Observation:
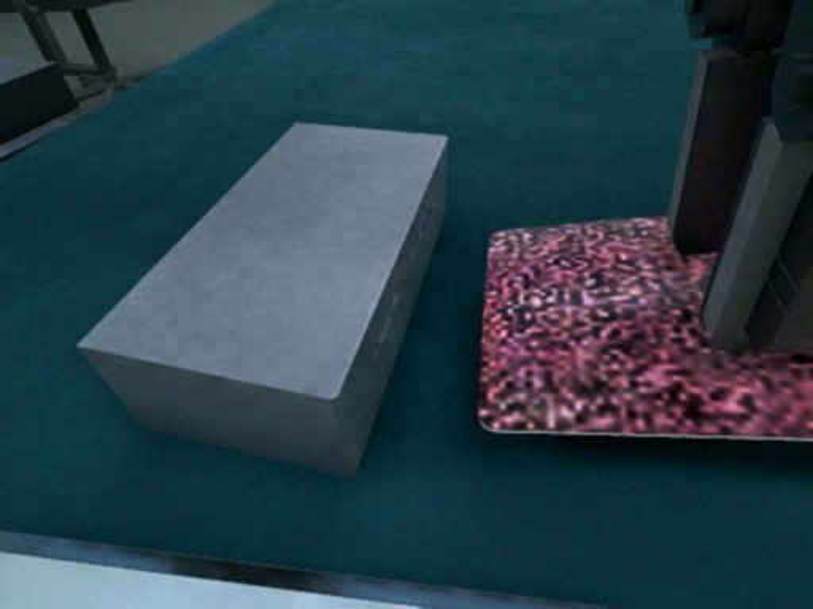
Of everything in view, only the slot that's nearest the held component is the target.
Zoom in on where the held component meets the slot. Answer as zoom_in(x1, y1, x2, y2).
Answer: zoom_in(313, 50, 813, 550)
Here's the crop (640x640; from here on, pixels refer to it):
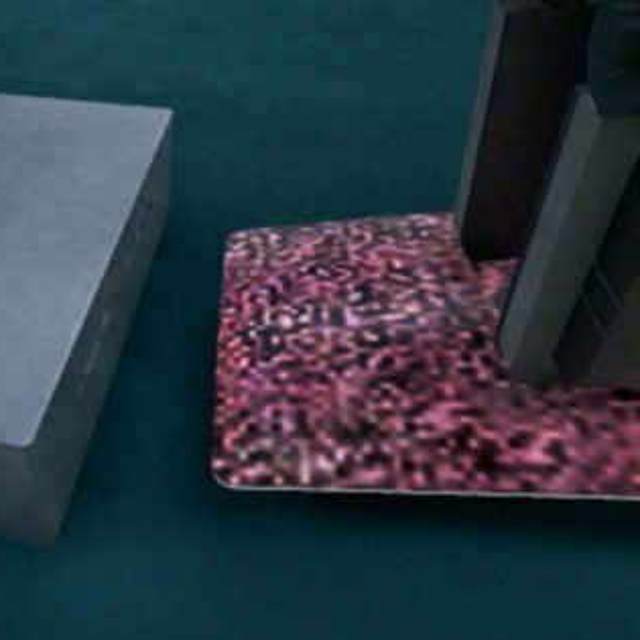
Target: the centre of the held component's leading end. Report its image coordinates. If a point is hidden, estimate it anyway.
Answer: (220, 329)
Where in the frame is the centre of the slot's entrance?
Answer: (124, 271)
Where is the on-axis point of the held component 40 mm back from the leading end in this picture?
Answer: (498, 316)
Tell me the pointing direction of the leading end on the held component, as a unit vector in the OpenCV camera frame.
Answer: [-0.96, 0.05, 0.27]
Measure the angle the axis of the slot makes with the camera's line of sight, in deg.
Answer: 78 deg
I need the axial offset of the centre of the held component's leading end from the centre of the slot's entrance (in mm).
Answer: 18 mm
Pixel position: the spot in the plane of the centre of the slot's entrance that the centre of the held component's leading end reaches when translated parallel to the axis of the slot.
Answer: (114, 312)
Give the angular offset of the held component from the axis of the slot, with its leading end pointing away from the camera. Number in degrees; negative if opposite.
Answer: 4
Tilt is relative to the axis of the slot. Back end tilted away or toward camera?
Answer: toward
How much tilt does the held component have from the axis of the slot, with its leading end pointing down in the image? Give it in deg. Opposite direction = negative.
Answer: 12
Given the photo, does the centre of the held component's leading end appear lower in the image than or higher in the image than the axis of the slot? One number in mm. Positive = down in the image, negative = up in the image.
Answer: 7
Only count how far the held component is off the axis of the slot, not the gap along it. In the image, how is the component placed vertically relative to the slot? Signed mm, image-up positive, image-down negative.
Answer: -7 mm
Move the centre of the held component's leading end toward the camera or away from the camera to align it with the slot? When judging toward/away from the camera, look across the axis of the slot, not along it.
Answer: away
